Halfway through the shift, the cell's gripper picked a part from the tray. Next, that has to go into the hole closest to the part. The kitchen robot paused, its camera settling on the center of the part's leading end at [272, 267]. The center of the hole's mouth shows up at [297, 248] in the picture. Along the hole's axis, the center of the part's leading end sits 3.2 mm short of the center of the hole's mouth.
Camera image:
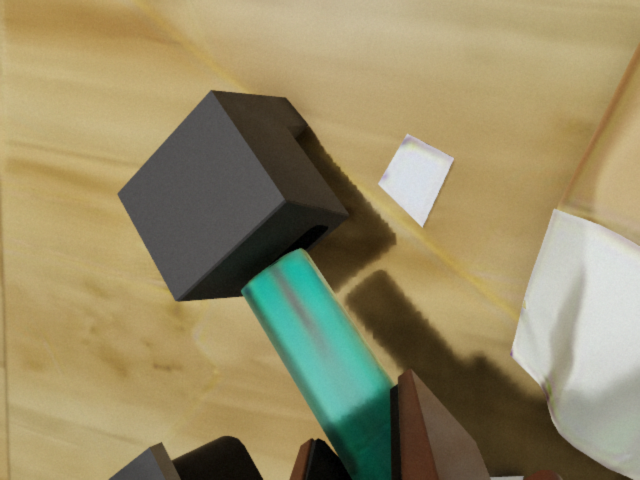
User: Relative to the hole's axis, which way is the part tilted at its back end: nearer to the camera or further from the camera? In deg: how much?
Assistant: Nearer, 1 degree
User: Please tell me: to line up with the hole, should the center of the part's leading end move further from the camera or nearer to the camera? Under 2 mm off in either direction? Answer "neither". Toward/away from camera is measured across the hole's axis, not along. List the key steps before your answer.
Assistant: Leading end at [272, 267], hole at [297, 248]
Gap along the axis ≈ 3.2 mm
Pushed straight in, it lands at [266, 259]
Its miss has a component of 7.6 px nearer to the camera
Scale that way ≈ 1.07 px/mm
Offset = 7.6 / 1.07 = 7.1 mm
=> Further
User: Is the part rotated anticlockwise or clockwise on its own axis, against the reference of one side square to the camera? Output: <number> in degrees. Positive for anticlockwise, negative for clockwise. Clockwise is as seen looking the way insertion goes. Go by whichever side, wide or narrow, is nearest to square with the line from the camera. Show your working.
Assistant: Across its leading end, its midline runs from [243, 288] to [300, 247]
Square to the camera, that would run from [241, 287] to [302, 248]
So it's rolled about 10° anticlockwise
=> +10
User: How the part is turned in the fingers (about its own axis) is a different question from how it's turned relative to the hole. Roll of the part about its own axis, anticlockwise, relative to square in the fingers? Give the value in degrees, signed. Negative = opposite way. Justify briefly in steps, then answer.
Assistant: Across its leading end, its midline runs from [243, 288] to [300, 247]
Square in the fingers, that would run from [246, 289] to [298, 245]
So it's rolled about 12° clockwise
=> -12
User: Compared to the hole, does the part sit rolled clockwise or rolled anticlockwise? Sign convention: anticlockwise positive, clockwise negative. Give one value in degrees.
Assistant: -17
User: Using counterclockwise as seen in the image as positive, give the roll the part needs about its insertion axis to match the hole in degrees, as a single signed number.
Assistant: 17
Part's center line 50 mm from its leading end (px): [365, 415]
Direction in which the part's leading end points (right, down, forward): [-0.53, -0.78, 0.34]
